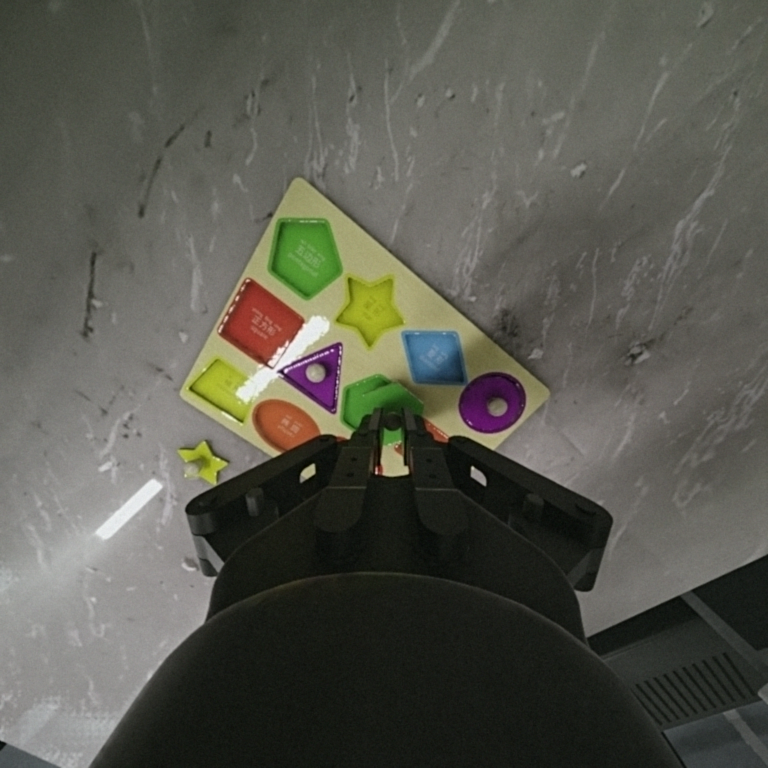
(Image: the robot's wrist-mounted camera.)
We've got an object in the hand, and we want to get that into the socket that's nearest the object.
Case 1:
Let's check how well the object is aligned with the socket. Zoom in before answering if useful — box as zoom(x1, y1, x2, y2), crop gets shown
zoom(310, 310, 490, 490)
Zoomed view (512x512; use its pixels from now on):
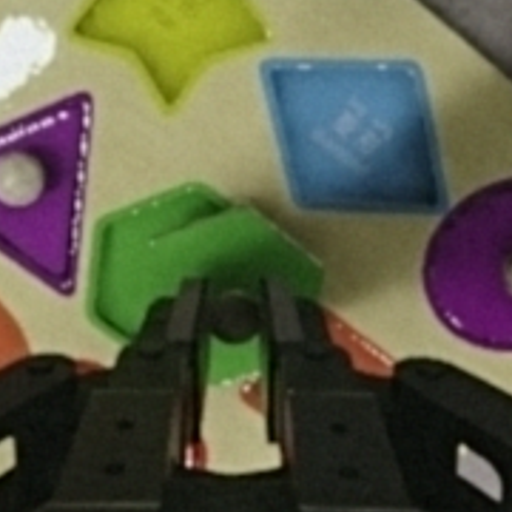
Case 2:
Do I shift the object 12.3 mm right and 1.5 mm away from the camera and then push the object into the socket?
Not yet. That move goes the wrong way. Shift the object 12.3 mm left and 1.5 mm away from the camera. Then slide it straight in.
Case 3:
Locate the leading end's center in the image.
(229, 296)
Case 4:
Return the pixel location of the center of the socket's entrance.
(183, 283)
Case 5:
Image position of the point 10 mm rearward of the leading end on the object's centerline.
(228, 313)
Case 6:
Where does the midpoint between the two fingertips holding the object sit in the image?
(234, 327)
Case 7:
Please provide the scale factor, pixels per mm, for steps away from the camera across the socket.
3.4
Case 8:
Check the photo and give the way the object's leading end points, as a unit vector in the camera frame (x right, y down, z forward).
[0.04, -0.29, 0.96]
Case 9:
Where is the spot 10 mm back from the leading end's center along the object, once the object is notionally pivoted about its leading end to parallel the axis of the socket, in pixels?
(228, 313)
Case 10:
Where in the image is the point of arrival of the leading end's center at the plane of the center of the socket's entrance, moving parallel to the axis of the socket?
(229, 283)
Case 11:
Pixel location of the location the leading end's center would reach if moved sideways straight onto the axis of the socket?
(181, 296)
